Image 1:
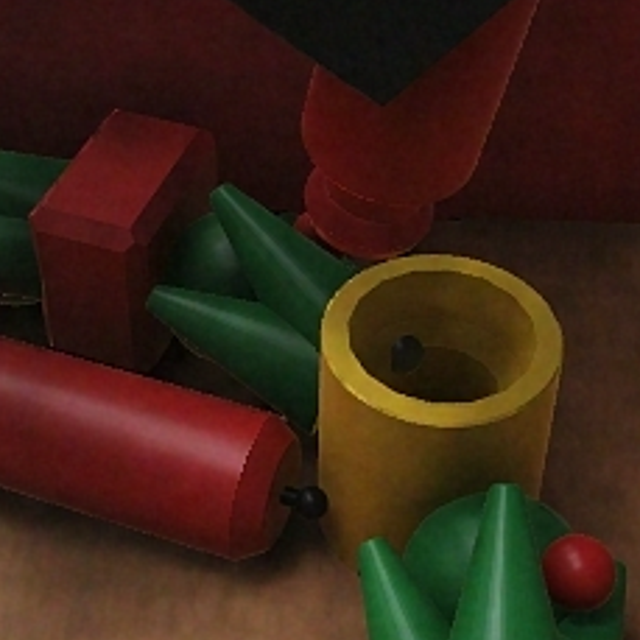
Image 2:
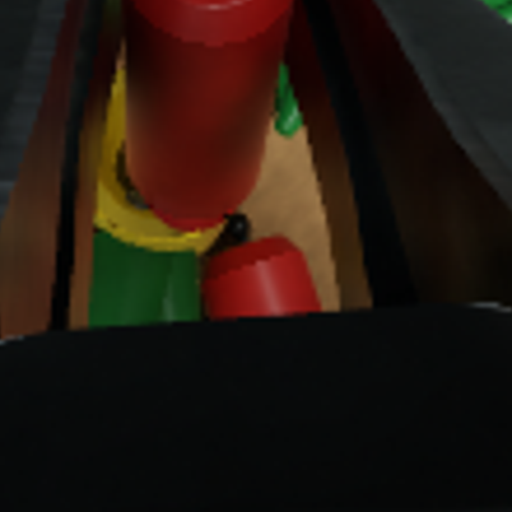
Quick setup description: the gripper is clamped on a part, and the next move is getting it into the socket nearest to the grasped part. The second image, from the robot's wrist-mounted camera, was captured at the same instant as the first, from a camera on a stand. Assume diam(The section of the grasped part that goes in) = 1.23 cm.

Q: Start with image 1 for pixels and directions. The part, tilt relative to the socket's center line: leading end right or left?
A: Left

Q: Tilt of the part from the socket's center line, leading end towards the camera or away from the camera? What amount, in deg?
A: Away, 6°

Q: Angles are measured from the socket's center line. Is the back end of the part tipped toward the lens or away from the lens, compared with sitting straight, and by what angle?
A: Toward the lens, 6°

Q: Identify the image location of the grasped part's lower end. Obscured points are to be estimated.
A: (365, 215)

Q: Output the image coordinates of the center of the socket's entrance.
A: (442, 333)

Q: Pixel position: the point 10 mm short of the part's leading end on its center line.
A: (388, 140)

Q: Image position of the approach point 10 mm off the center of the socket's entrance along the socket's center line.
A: (449, 258)

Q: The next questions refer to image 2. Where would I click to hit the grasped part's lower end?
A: (190, 186)

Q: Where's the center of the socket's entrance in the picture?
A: (160, 146)

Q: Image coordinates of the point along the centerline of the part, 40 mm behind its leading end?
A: (205, 20)

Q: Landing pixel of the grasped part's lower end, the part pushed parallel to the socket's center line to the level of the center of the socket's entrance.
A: (186, 205)

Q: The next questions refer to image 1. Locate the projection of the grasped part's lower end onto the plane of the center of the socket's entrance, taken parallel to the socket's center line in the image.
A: (360, 319)

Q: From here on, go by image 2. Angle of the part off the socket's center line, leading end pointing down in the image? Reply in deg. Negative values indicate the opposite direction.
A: 12

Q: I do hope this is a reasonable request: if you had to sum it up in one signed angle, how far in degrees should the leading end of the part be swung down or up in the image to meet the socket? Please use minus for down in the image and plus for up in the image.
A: +12°

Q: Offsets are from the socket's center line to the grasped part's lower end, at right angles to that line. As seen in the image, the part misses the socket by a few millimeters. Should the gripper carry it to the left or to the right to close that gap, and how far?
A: To the left, 3.4 mm

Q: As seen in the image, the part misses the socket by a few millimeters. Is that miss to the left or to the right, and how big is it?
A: To the right, 3.4 mm
